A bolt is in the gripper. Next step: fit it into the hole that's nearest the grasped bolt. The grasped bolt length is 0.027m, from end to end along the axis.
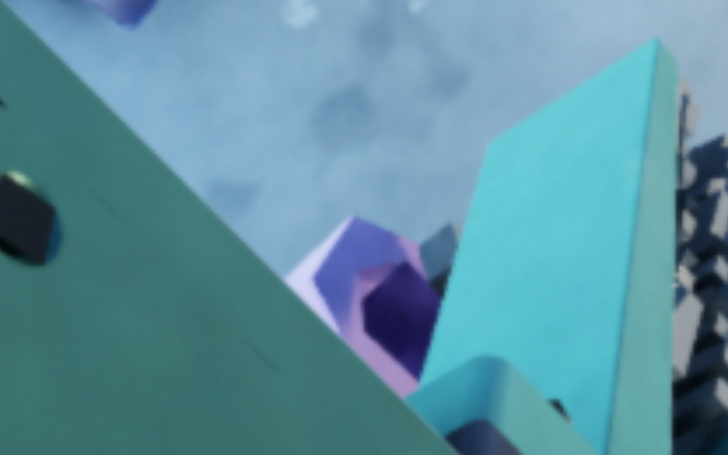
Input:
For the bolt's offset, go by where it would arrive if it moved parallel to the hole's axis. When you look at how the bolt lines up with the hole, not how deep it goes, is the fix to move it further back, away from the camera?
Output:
No
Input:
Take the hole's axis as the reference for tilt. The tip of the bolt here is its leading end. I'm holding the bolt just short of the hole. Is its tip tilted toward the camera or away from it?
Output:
Toward the camera.
